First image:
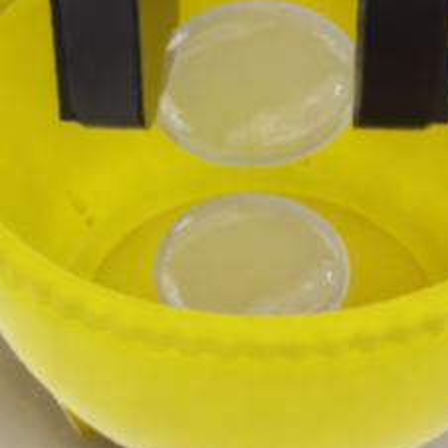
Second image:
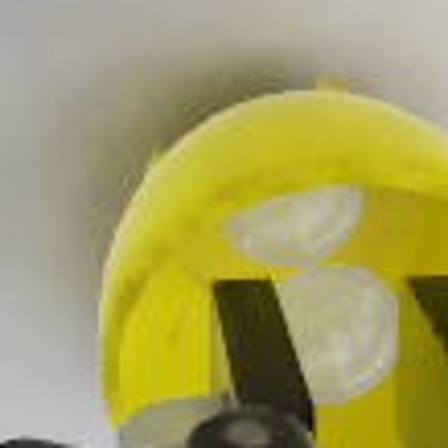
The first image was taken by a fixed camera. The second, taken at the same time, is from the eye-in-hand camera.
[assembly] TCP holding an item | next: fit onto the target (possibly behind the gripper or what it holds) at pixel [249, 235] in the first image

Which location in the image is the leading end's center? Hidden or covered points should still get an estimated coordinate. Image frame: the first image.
[252, 102]

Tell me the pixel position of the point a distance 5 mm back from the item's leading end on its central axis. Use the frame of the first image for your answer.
[251, 59]

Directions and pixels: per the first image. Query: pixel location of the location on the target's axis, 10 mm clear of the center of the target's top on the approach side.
[248, 165]

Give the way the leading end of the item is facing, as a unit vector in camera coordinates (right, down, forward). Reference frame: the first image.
[0.17, 0.71, 0.68]

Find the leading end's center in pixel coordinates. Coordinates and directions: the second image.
[322, 322]

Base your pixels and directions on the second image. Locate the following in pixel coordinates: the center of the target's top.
[295, 224]

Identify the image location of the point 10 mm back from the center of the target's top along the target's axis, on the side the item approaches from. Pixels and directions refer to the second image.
[307, 267]

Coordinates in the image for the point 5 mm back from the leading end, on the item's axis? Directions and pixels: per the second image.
[329, 346]

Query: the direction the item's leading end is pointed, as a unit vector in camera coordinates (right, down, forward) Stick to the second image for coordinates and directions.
[-0.06, -0.51, 0.86]

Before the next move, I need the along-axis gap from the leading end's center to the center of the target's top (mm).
19.5 mm

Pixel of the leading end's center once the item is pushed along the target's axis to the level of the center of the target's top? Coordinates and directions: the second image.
[298, 233]

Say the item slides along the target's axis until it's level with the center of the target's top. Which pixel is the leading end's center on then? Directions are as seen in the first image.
[253, 247]

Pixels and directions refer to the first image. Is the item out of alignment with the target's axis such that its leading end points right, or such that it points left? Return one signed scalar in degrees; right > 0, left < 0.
0

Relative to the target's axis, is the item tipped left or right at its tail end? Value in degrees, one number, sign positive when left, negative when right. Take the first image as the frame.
0

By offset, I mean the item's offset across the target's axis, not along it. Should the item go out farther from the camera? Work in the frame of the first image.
Yes

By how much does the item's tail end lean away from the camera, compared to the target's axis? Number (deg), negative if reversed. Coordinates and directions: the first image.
1

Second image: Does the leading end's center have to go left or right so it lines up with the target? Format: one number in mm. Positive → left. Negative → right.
0.1
